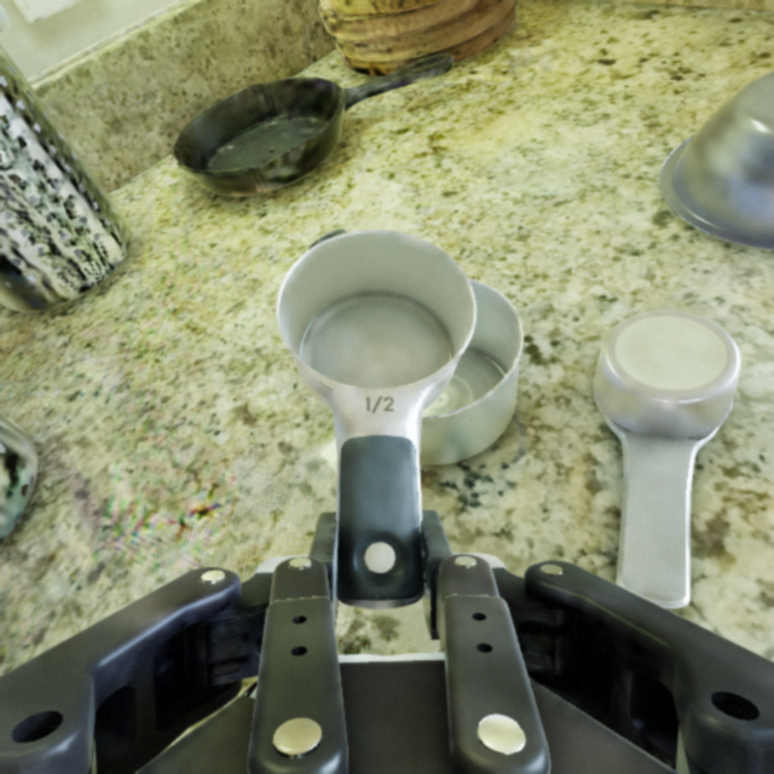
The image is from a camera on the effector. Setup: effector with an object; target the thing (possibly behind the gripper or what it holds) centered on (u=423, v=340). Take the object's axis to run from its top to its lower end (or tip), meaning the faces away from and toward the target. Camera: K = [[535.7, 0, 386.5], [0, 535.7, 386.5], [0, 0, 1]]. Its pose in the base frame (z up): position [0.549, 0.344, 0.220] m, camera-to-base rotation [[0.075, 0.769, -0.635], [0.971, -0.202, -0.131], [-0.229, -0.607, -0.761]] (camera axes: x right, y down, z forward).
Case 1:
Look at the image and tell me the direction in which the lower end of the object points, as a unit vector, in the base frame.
[-0.19, -0.23, -0.95]
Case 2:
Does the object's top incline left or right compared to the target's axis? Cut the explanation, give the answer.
right
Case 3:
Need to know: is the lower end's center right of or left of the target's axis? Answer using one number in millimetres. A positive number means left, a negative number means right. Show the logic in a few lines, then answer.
Lower end at [376, 353], target at [423, 340]
Gap along the axis ≈ 11.9 mm
Pushed straight in, it lands at [383, 371]
Its miss has a component of 47.9 px left
Scale that way ≈ 2.27 px/mm
Offset = 47.9 / 2.27 = 21.1 mm
=> 21.1
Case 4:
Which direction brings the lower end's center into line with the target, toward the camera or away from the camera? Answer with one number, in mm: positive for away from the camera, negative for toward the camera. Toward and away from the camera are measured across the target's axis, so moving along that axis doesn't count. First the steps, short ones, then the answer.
Lower end at [376, 353], target at [423, 340]
Gap along the axis ≈ 11.9 mm
Pushed straight in, it lands at [383, 371]
Its miss has a component of 17.8 px toward the camera
Scale that way ≈ 1.66 px/mm
Offset = 17.8 / 1.66 = 10.7 mm
=> 10.7
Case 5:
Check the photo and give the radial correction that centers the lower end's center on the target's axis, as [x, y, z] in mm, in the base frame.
[-13.4, 19.5, 0.0]
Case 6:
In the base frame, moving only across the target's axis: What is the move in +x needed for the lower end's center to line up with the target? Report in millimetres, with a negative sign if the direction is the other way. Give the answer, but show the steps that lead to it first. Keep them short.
Move right ≈ 21.1 mm, along [-0.13, 0.99, 0.00]
Move away from the camera ≈ 10.8 mm, along [-0.99, -0.13, 0.00]
x: 21.1 × -0.13 + 10.8 × -0.99 = -13.4 mm
=> -13.4
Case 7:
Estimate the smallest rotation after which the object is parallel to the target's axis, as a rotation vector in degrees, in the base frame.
[13, -11, 0]
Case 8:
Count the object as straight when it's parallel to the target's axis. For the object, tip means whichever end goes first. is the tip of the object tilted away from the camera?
yes
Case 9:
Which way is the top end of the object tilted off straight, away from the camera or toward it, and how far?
Toward the camera, 13 degrees
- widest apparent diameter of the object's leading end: 156 px
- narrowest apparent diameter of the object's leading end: 132 px
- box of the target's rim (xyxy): [333, 277, 519, 417]
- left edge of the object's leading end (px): [299, 369]
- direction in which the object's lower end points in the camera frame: [-0.02, 0.48, 0.88]
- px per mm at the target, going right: 2.2
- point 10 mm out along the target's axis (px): [419, 324]
